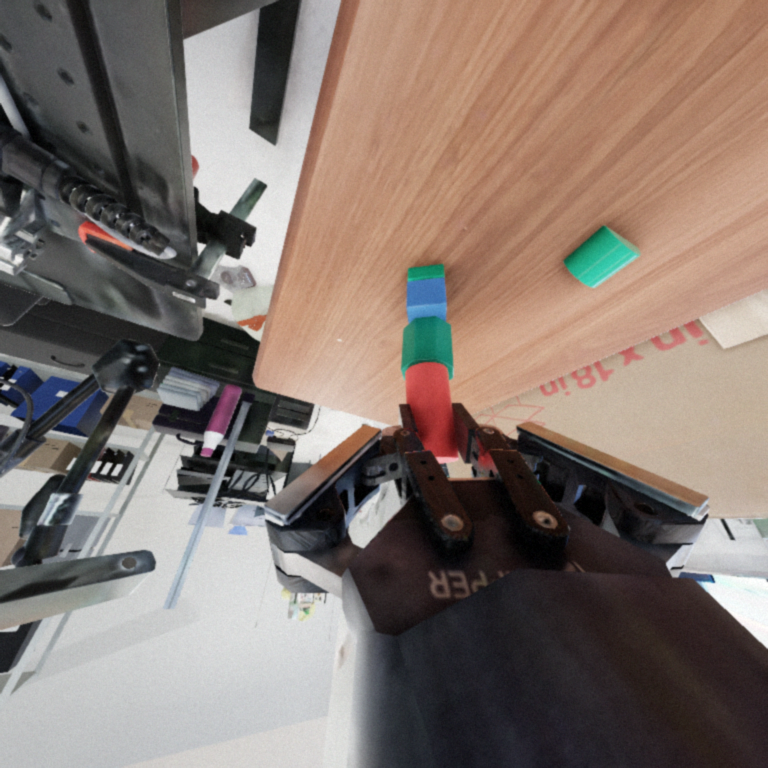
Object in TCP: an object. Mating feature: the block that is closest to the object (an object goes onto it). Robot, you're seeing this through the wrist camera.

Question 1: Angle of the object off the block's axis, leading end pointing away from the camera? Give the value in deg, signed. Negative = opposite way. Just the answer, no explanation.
-7

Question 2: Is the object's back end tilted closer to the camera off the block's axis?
no

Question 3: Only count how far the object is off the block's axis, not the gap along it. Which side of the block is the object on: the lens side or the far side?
the lens side
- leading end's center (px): (426, 372)
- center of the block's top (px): (427, 374)
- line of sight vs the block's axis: 57°
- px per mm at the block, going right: 1.4
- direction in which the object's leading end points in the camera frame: [-0.01, -0.91, 0.41]
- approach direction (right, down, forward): [0.07, -0.86, 0.51]
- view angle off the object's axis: 63°
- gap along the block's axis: 3.3 mm
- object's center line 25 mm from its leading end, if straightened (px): (426, 403)
